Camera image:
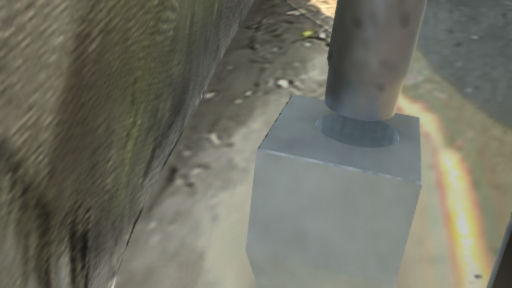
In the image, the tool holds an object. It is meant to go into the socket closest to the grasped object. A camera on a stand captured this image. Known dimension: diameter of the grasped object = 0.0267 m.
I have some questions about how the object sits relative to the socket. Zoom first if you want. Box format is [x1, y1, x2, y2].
[280, 0, 480, 200]
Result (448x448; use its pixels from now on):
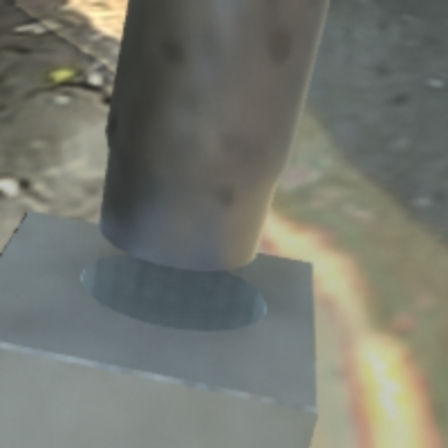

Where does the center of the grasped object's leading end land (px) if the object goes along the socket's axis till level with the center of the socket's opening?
(168, 284)

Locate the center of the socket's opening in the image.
(173, 289)

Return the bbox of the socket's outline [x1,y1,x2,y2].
[80, 253, 266, 331]

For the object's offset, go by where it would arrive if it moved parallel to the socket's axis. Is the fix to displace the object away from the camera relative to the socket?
No

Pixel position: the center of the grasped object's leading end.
(177, 237)

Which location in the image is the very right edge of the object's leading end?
(257, 252)

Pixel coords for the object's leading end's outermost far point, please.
(182, 211)

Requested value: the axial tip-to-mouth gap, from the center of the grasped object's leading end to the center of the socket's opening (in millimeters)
7.8

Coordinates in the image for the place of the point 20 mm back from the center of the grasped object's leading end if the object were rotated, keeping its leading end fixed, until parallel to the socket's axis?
(202, 109)

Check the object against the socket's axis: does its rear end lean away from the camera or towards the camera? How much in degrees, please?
1° towards

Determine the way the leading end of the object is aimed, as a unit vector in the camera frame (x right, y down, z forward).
[-0.11, 0.89, 0.45]

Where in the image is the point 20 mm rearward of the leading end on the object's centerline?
(204, 110)

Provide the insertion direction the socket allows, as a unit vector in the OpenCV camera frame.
[-0.10, 0.90, 0.43]

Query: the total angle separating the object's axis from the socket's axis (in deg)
1
